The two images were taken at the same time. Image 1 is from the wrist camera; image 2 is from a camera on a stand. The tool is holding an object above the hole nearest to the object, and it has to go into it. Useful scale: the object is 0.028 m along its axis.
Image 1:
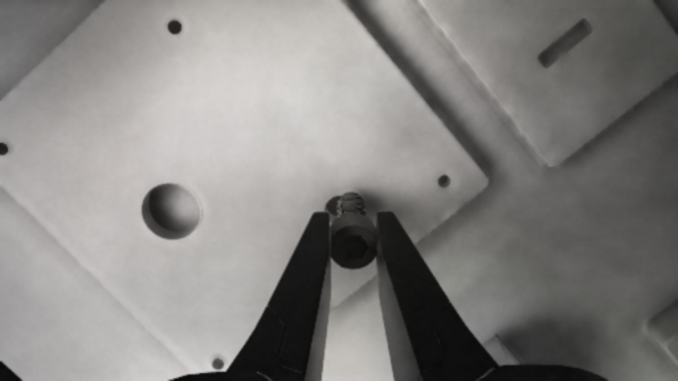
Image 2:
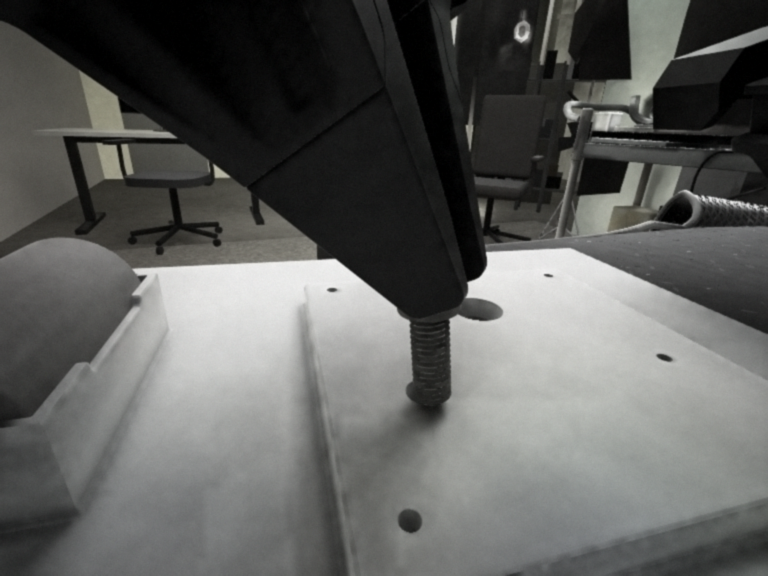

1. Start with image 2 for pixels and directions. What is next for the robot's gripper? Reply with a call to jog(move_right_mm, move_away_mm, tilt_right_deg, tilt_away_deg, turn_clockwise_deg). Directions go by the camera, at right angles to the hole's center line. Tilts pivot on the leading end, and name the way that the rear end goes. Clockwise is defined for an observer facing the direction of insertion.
jog(-1.7, 3.5, 7, -2, 0)
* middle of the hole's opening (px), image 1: (340, 210)
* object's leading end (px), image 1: (350, 204)
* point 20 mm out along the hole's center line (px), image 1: (341, 231)
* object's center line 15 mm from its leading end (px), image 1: (351, 225)
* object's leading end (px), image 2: (432, 395)
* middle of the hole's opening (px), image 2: (425, 391)
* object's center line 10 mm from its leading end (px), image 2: (430, 354)
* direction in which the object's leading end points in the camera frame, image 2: [0.08, 0.94, 0.34]
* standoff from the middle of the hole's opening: 2.0 mm
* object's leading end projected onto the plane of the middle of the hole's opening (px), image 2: (431, 402)
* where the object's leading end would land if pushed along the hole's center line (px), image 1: (349, 202)
